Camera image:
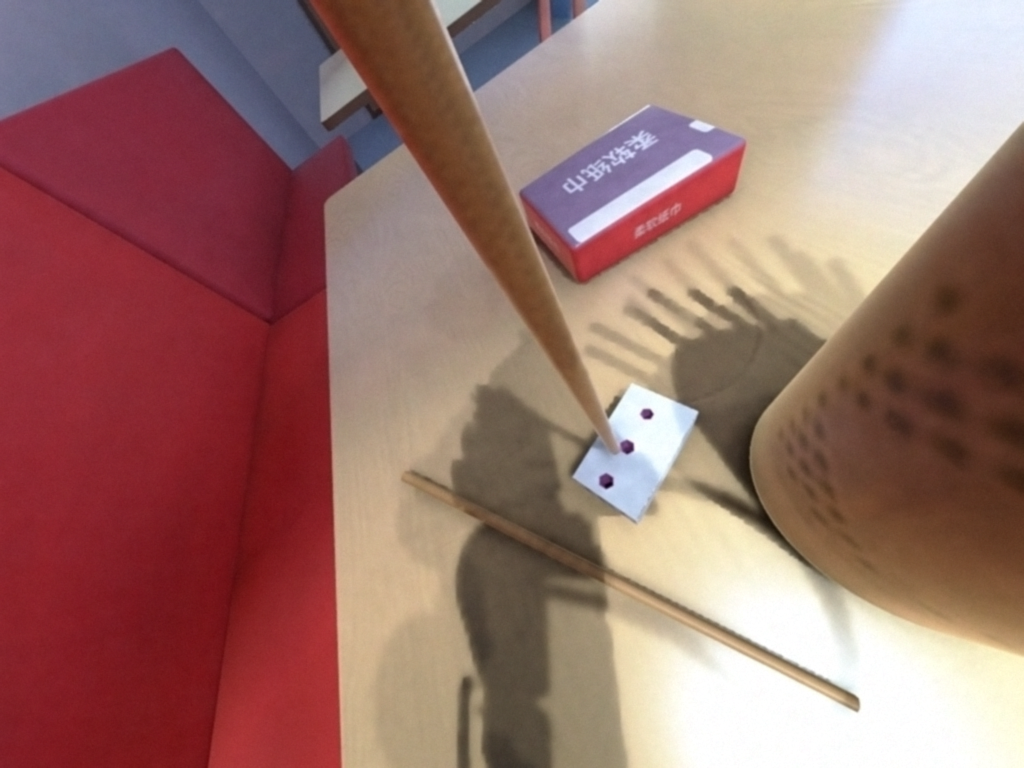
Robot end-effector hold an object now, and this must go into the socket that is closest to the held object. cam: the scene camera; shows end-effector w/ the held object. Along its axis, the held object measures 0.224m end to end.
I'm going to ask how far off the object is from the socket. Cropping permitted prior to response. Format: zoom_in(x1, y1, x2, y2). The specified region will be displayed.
zoom_in(560, 400, 660, 500)
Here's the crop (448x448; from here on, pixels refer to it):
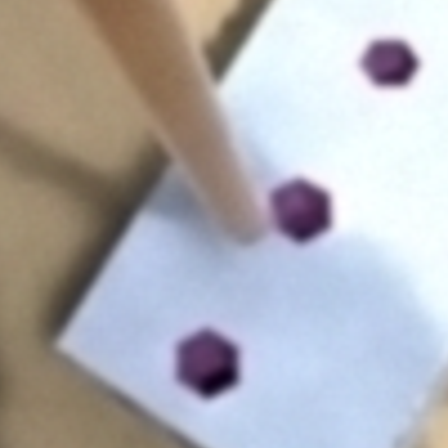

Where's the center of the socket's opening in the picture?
(300, 209)

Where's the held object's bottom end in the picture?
(245, 222)

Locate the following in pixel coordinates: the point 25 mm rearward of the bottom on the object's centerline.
(211, 159)

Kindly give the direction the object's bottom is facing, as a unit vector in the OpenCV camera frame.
[0.39, 0.39, 0.83]

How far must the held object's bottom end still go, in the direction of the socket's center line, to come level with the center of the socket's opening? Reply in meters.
0.0095 m

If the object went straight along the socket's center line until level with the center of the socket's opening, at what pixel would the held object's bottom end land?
(253, 247)

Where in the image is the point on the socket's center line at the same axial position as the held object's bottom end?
(295, 183)

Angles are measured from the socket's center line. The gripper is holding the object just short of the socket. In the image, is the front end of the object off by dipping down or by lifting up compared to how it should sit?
up

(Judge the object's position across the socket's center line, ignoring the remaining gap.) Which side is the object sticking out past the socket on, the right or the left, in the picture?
left

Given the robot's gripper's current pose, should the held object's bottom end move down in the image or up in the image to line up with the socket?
Up

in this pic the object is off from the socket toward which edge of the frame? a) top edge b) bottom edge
b
